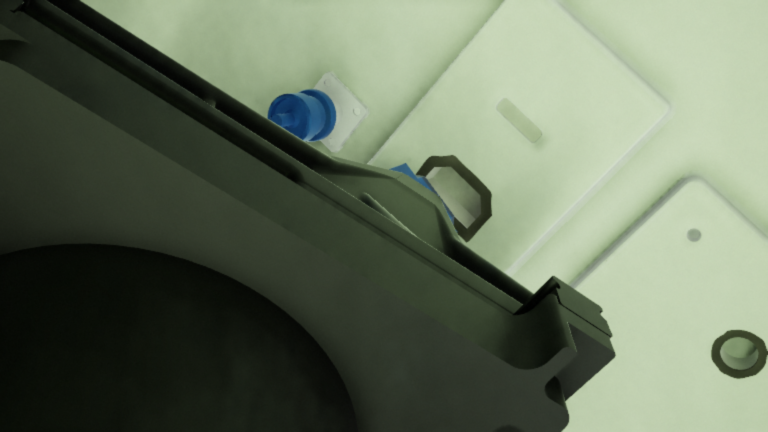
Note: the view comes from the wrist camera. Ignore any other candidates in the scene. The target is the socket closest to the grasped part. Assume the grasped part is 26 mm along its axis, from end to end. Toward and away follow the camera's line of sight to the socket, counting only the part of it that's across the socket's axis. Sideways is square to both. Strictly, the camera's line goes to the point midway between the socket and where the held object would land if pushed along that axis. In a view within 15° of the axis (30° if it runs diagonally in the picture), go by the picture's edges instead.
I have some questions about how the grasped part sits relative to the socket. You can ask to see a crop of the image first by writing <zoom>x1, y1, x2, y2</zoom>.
<zoom>390, 140, 530, 280</zoom>
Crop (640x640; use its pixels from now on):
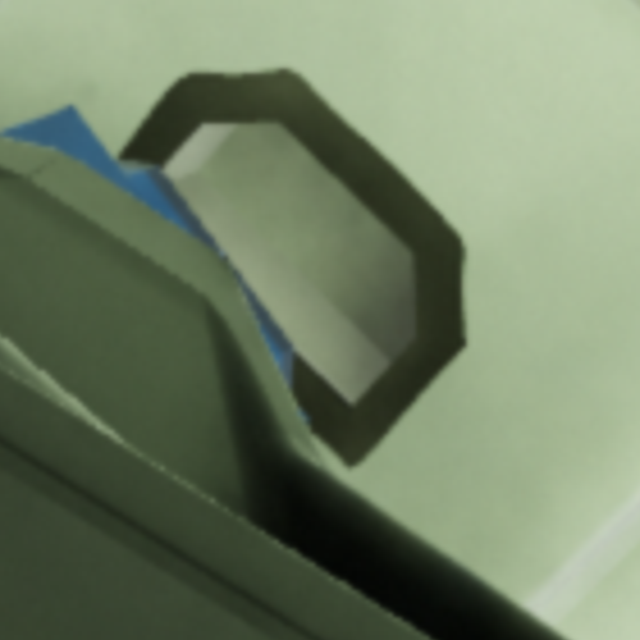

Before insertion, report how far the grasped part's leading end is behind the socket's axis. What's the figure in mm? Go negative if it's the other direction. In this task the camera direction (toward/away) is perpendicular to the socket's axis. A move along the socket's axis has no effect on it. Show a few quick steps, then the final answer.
Leading end at [174, 297], socket at [292, 246]
Gap along the axis ≈ 15.9 mm
Pushed straight in, it lands at [263, 252]
Its miss has a component of 28.6 px away from the viewer
Scale that way ≈ 15.55 px/mm
Offset = 28.6 / 15.55 = 1.8 mm
Final answer: 1.8

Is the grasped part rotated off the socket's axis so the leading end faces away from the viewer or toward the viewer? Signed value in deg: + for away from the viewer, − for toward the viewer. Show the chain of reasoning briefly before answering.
If it were straight, the grasped part would be seen about 22° from end-on
It's seen about 23° from end-on
Its rear end leans 23 - 22 = 1° away from the viewer, so its leading end points toward the viewer
Final answer: -1

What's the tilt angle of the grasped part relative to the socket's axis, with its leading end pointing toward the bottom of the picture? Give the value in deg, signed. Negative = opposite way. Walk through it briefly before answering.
Leading end at [174, 297]
10 mm back along its center line: [111, 328]
If it were straight, that would be at [112, 329]
The difference has a component of 1.2 px toward the top of the picture
At about 18.4 px/mm, that's 1.2 / 18.4 = 0.1 mm
Its rear end leans asin(0.1 / 10) = 1° that way, so its leading end points toward the bottom of the picture
Final answer: 1

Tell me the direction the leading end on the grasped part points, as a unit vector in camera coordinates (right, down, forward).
[0.39, -0.18, 0.90]

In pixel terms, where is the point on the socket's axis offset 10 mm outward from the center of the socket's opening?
[238, 273]
